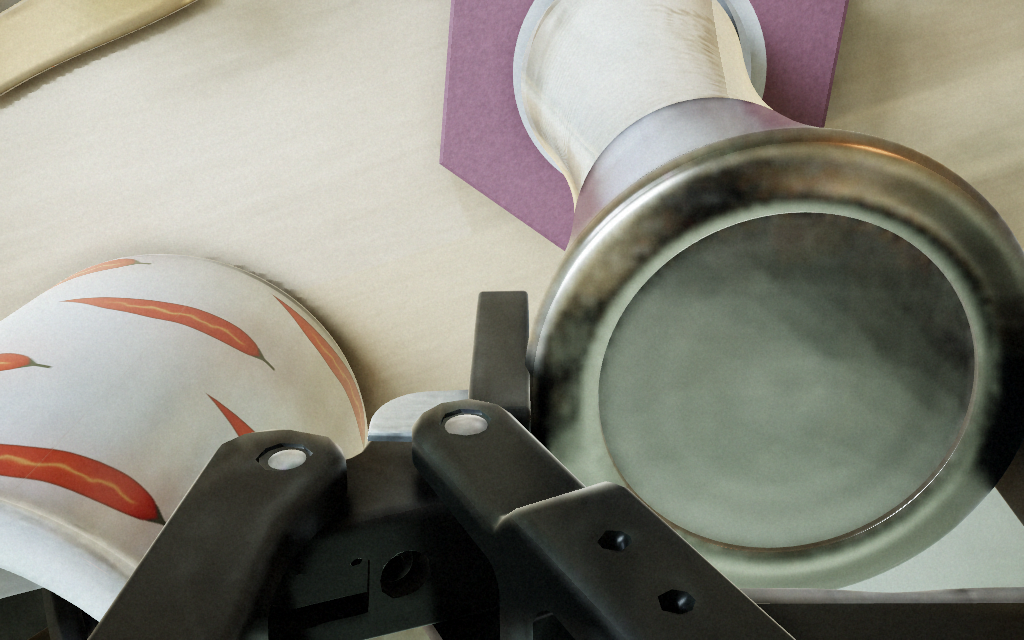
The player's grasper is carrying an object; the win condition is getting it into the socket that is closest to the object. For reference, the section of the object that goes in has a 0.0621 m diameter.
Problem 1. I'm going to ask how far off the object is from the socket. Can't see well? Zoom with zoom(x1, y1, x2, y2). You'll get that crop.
zoom(310, 0, 860, 550)
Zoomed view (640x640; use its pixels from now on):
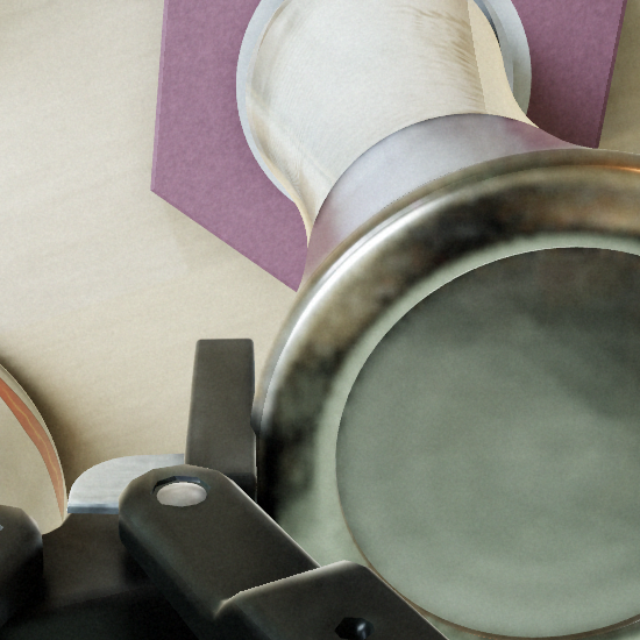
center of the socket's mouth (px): [382, 86]
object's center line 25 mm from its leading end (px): [385, 116]
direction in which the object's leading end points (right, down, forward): [0.00, -0.40, 0.92]
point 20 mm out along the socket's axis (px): [389, 99]
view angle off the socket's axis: 9°

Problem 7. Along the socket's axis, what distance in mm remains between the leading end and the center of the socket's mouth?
Unclear from nearly end-on: probably 0 to 11 mm. A look from the side would settle it.
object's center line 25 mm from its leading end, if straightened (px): [381, 111]
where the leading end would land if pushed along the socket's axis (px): [373, 91]

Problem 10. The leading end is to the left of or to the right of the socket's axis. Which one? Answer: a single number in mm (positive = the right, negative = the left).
-2

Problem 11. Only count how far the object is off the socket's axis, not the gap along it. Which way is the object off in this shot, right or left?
It's off to the left.

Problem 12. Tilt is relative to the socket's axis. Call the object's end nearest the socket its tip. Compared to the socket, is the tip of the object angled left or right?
Left.

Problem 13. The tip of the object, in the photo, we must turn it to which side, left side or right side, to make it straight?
right

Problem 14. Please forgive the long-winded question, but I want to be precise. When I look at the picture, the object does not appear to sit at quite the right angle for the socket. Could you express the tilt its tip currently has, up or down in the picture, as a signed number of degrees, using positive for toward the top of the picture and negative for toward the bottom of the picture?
+3°

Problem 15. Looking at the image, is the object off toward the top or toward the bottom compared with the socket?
It's off toward the bottom of the image.

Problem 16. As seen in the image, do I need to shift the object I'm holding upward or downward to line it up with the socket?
upward
